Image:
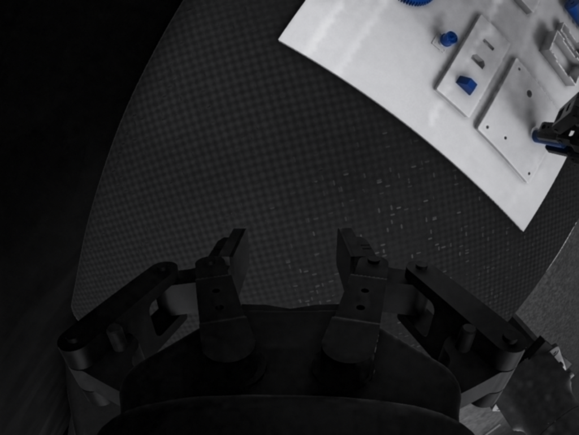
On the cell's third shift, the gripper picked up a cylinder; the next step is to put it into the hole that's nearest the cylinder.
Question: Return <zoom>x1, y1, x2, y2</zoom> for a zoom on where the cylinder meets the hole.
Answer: <zoom>479, 80, 579, 180</zoom>
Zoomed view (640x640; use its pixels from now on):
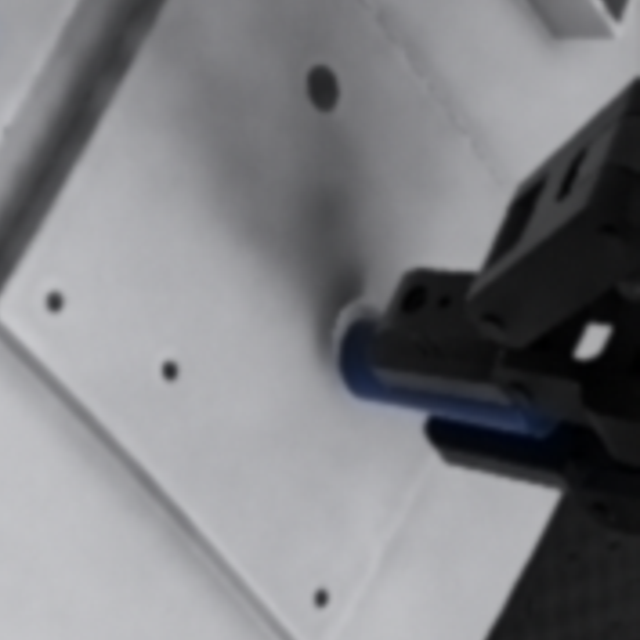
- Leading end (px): (365,358)
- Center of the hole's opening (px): (362,344)
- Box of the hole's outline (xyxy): [333, 300, 390, 388]
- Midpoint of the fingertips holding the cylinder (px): (447,371)
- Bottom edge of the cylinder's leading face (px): (362,400)
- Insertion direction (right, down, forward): [0.02, -0.32, 0.95]
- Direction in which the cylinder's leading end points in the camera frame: [0.03, -0.32, 0.95]
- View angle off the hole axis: 45°
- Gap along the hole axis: 4.0 mm
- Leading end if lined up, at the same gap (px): (375,346)
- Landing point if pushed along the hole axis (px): (352,356)
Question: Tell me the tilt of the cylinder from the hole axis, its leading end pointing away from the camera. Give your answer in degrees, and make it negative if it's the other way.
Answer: 0
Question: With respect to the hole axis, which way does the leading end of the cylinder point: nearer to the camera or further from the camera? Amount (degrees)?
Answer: 0°
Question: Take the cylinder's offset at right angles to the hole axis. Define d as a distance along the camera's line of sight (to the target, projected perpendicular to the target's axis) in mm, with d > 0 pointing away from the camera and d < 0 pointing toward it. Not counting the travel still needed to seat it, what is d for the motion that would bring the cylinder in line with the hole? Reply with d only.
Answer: 2.9
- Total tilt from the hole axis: 0°
